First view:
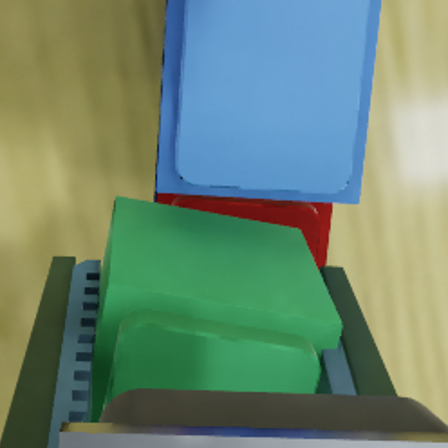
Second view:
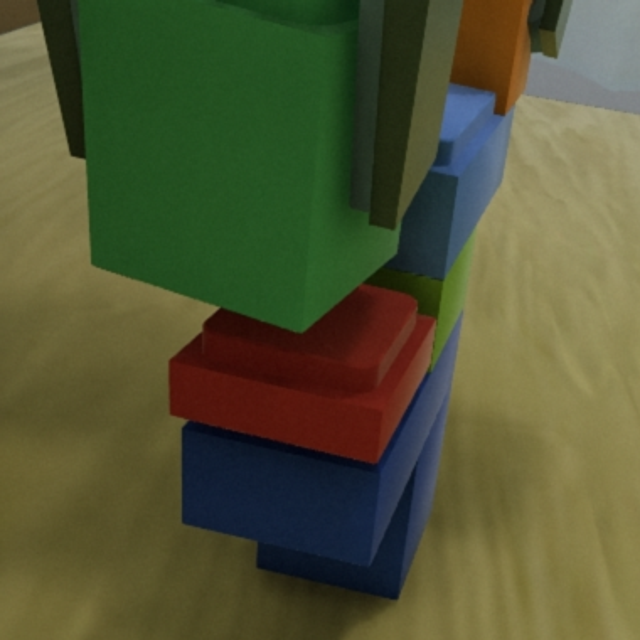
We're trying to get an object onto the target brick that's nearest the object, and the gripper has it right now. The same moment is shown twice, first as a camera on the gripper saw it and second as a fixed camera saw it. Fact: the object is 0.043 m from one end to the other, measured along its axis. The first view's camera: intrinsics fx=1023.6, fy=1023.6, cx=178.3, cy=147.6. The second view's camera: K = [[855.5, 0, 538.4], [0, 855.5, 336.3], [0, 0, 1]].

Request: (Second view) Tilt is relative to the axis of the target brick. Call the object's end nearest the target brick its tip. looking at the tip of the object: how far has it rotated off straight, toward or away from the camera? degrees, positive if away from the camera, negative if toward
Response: +1.8°
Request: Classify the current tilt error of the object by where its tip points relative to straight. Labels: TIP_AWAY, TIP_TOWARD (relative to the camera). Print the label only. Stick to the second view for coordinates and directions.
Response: TIP_AWAY
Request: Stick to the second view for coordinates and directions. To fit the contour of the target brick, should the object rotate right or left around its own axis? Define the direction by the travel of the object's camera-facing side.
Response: Right
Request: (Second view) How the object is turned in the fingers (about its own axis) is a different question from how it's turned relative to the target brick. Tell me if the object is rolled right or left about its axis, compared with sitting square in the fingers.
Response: Left
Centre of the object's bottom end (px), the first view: (190, 298)
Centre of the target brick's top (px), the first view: (240, 275)
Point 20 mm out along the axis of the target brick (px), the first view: (249, 319)
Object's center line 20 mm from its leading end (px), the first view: (195, 350)
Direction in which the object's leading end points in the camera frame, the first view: [-0.03, -0.26, 0.97]
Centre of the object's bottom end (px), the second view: (257, 259)
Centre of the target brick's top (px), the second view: (317, 310)
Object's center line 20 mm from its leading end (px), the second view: (264, 130)
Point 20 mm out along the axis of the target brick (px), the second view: (327, 189)
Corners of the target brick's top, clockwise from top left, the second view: (192, 327), (270, 260), (423, 296), (375, 370)
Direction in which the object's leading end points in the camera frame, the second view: [-0.20, 0.86, 0.47]
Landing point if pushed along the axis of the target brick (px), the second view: (256, 302)
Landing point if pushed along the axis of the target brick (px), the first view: (189, 283)
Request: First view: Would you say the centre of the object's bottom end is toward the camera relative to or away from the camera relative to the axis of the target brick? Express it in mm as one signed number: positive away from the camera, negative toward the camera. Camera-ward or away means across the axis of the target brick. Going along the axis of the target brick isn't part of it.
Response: 0
